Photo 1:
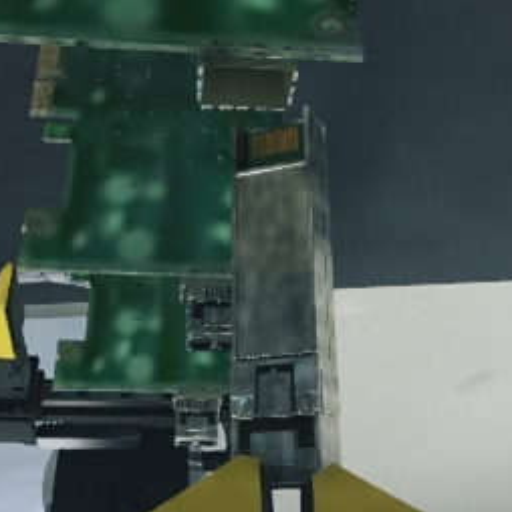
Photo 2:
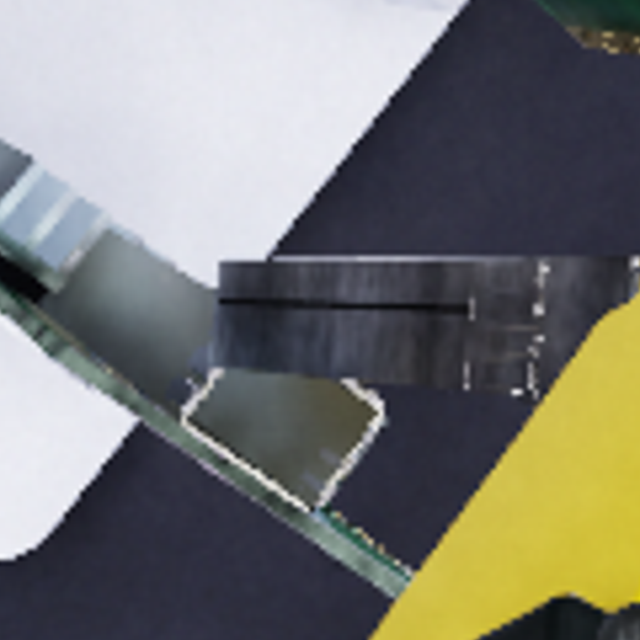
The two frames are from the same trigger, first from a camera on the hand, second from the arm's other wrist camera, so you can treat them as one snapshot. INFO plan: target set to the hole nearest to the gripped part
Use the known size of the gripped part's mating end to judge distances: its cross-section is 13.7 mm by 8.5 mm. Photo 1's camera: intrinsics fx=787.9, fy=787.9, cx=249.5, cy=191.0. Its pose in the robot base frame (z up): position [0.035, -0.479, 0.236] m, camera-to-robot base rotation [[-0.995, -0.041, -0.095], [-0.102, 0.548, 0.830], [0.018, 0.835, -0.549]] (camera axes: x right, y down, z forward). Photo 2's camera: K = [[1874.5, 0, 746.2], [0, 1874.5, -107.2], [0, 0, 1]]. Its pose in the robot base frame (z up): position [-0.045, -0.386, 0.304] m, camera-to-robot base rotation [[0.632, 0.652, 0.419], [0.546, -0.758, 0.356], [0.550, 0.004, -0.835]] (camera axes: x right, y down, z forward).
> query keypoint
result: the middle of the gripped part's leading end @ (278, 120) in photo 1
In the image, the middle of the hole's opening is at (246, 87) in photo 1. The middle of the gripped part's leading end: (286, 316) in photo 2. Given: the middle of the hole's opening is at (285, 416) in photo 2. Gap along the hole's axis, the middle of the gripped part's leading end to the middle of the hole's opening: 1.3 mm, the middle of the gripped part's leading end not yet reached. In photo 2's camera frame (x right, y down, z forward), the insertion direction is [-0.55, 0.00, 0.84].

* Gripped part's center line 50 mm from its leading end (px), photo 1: (285, 435)
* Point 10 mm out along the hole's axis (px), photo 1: (247, 137)
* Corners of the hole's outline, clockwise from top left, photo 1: (203, 64), (294, 69), (285, 109), (200, 105)
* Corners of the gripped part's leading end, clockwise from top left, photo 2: (214, 258), (365, 270), (355, 372), (201, 366)
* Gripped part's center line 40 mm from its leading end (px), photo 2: (560, 329)
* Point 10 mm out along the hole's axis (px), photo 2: (329, 446)
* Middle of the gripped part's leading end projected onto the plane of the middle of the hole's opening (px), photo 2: (281, 314)
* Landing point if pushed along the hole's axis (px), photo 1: (277, 114)
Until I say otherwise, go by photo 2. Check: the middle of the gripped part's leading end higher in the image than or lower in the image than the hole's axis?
Higher
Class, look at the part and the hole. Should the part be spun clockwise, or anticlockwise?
clockwise
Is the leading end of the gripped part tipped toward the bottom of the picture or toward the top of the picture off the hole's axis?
Down
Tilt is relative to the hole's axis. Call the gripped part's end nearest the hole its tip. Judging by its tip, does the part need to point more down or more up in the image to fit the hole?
up
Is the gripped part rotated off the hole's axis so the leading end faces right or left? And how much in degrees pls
Left, 7°
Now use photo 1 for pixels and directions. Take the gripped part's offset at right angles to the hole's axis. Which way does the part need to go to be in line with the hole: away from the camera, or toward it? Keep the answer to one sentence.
It needs to go toward the camera.
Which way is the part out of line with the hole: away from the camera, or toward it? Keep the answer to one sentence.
It is out of line away from the camera.
